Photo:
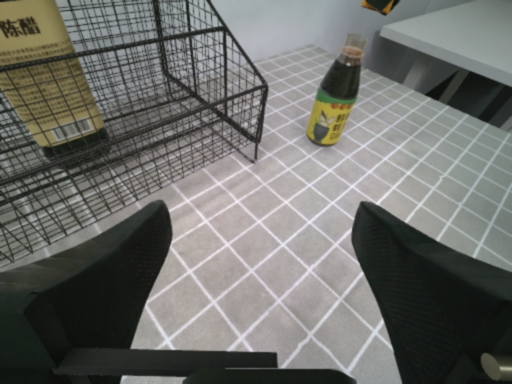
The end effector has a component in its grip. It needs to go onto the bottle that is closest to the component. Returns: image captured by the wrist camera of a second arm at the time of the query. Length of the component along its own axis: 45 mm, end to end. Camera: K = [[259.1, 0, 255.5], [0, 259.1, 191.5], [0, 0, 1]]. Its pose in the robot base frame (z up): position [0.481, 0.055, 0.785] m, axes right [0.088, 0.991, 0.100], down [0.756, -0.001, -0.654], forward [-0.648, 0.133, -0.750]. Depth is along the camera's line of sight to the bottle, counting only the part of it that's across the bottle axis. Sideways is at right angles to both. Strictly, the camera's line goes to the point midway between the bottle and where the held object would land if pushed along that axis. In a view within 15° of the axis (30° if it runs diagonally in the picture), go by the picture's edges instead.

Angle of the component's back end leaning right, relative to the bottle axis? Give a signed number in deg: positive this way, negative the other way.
2.8

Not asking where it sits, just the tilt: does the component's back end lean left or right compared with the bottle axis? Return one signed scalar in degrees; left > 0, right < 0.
-2.8

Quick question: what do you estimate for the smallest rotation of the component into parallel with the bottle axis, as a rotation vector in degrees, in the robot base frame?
[9, 11, 0]

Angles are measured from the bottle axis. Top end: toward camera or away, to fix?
toward

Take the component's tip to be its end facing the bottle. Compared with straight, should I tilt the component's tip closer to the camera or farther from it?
Farther from the camera.

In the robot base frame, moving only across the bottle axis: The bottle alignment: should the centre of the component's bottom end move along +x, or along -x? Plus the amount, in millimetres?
Hard to tell from this view: somewhere between 14 mm -x and 3 mm -x. A closer look or another angle would help.

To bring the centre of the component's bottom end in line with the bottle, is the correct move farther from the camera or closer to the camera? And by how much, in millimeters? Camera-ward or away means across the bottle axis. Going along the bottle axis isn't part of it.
Hard to tell from this view: somewhere between 3 mm closer and 12 mm farther. A closer look or another angle would help.

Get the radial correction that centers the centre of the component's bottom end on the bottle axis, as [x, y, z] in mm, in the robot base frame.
[-5.2, -5.7, 0.0]

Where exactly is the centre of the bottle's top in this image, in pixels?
(352, 49)

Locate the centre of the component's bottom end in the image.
(374, 9)

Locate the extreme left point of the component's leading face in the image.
(360, 5)

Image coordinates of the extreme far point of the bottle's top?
(354, 46)

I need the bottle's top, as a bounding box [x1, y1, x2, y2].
[342, 45, 362, 54]

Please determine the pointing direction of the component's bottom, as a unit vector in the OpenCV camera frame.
[-0.23, 0.78, 0.58]

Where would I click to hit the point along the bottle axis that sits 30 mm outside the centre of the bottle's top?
(362, 22)

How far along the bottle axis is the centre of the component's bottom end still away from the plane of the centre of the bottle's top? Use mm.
44 mm

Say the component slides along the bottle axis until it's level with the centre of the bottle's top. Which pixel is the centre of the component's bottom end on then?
(358, 51)
